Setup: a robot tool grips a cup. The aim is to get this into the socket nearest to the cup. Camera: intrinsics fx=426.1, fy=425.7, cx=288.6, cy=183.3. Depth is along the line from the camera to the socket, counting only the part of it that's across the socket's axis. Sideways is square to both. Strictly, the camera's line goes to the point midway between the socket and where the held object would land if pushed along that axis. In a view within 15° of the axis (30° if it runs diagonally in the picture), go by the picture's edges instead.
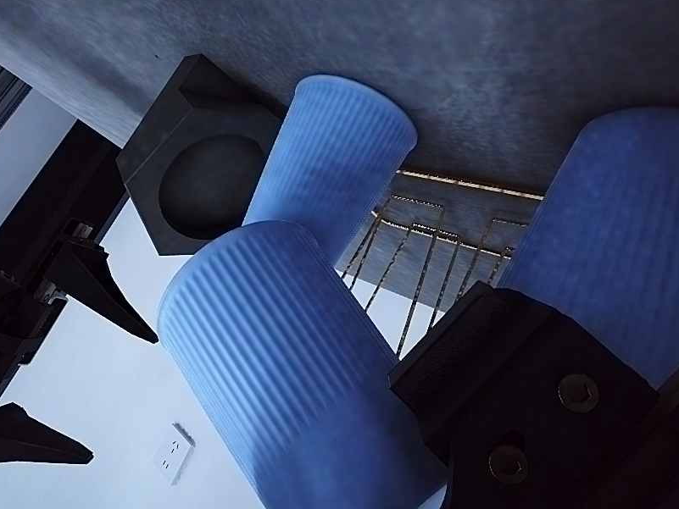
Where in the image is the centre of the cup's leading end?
(245, 294)

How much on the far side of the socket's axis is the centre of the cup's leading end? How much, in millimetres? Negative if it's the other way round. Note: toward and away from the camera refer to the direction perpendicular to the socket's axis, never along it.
-20.9

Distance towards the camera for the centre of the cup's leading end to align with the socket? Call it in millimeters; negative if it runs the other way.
-20.9

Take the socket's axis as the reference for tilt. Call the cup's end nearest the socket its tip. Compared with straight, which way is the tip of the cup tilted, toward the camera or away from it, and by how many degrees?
Toward the camera, 4°

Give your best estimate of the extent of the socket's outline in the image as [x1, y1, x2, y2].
[158, 133, 274, 239]

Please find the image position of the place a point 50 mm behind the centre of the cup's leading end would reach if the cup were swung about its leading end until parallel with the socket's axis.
(294, 380)

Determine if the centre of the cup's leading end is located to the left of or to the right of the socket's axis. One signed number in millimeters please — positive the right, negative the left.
-19.5

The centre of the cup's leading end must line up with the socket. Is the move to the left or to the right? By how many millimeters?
Right, 19.5 mm

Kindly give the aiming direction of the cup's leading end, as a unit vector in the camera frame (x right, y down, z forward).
[-0.52, -0.48, 0.71]

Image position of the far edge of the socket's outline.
(243, 228)

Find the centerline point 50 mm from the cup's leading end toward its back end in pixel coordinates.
(302, 379)

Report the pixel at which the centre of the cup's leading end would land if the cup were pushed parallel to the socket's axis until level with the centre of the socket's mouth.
(182, 183)

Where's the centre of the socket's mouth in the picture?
(220, 189)

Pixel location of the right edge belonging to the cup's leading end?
(316, 241)

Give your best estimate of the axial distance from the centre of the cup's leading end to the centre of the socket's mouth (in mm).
112.3 mm
